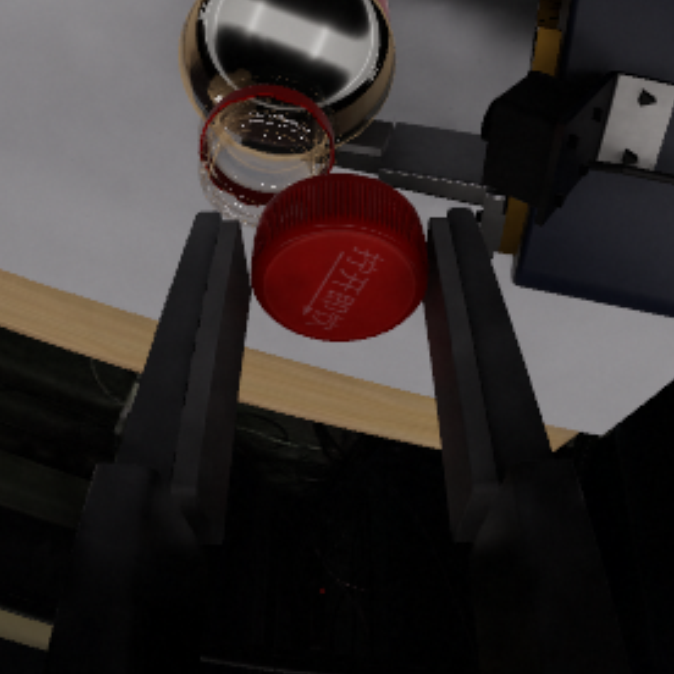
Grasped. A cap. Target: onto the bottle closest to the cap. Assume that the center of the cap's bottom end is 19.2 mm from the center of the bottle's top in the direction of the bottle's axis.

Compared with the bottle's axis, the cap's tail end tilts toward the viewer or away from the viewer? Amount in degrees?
1 degree toward

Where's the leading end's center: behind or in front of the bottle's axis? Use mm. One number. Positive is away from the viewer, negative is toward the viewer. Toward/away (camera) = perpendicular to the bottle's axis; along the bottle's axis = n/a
-4.4

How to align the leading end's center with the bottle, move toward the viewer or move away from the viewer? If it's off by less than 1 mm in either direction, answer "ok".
away
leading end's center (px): (339, 239)
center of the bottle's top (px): (259, 184)
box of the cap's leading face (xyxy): [256, 170, 423, 297]
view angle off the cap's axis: 41 degrees
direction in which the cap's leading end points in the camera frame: [-0.01, -0.67, 0.75]
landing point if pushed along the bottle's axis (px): (341, 176)
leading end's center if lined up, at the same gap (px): (247, 247)
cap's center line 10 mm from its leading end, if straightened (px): (338, 279)
